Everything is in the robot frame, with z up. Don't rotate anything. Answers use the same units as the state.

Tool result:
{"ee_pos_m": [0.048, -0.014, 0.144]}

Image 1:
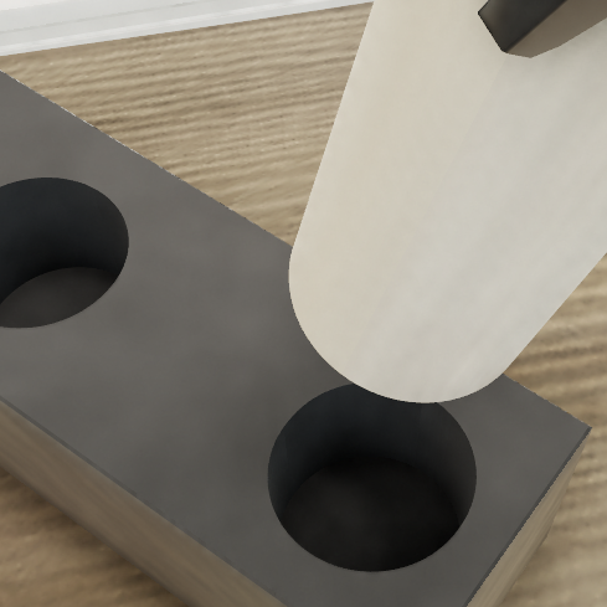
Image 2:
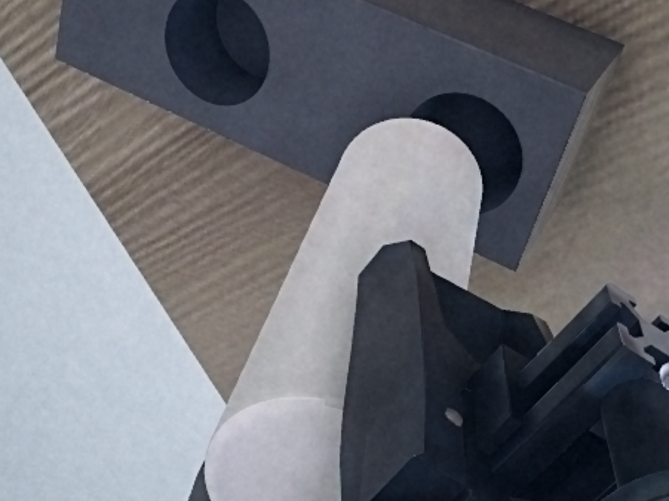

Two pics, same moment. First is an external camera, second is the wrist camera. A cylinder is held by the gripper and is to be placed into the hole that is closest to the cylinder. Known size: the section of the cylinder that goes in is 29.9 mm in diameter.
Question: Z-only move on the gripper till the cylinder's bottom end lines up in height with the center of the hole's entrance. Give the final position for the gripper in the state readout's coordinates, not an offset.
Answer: [0.048, -0.014, 0.107]
